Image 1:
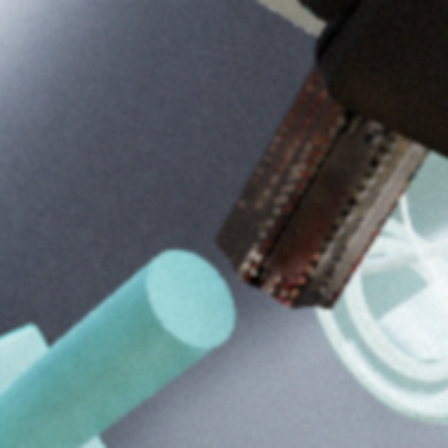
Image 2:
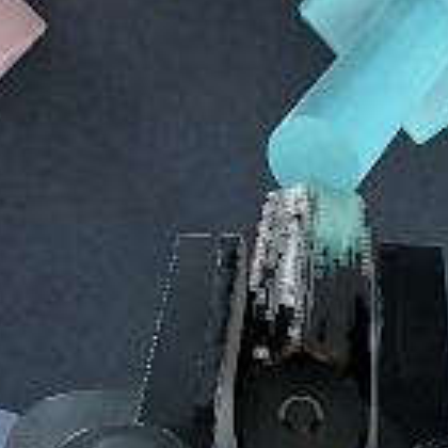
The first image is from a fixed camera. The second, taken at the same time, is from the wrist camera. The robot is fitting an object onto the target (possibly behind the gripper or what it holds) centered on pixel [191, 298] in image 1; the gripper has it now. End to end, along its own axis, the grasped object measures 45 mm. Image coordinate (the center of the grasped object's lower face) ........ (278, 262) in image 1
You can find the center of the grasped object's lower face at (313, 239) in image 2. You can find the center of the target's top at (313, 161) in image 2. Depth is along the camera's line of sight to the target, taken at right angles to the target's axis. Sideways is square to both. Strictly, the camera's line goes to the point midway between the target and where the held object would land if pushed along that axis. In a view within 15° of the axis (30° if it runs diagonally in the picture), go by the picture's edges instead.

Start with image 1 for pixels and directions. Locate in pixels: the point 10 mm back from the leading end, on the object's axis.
(320, 191)

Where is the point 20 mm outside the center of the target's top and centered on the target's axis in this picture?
(301, 209)

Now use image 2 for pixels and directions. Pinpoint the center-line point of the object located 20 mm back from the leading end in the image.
(308, 309)

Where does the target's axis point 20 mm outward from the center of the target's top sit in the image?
(249, 241)

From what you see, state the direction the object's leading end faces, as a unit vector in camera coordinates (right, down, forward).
[0.02, -0.36, 0.93]

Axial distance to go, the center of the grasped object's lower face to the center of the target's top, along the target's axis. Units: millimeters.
8.2 mm

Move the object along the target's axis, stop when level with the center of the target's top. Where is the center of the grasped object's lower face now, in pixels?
(337, 207)

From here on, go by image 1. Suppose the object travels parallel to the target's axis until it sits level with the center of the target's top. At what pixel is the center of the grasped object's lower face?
(234, 295)

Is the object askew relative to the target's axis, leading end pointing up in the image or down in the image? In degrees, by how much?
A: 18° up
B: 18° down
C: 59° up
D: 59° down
B

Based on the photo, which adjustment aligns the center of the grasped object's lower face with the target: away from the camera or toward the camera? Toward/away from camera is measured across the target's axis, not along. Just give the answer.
toward

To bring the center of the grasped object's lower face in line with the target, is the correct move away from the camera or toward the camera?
toward

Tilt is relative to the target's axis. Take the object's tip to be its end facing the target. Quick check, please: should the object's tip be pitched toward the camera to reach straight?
No

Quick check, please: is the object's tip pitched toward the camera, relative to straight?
Yes
